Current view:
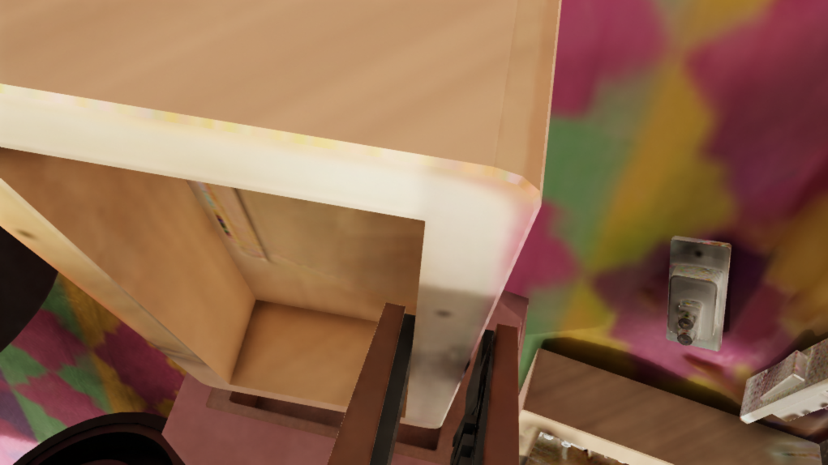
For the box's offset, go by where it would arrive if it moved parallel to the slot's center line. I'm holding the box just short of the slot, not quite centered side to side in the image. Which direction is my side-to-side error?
Rightward.
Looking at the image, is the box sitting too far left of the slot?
No
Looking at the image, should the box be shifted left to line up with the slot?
Yes
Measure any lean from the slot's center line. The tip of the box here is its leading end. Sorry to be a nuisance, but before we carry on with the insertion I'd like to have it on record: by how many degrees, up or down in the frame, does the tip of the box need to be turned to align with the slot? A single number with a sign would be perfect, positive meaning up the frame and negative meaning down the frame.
-2°
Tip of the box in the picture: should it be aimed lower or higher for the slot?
lower
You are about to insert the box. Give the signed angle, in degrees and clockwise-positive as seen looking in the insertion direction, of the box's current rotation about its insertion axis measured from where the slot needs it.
-4°
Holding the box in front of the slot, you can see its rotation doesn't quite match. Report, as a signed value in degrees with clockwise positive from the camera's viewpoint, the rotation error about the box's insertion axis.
-4 degrees
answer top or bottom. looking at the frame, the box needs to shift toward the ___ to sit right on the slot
top
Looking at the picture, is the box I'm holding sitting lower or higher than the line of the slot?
lower
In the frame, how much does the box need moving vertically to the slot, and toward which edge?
2.3 mm, toward the top edge
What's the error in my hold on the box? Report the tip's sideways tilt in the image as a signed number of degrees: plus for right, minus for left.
-9°
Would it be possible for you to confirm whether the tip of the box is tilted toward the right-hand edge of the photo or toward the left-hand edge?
It is tilted toward the left-hand edge.
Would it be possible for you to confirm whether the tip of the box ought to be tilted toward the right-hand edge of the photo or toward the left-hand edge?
It ought to be tilted toward the right-hand edge.
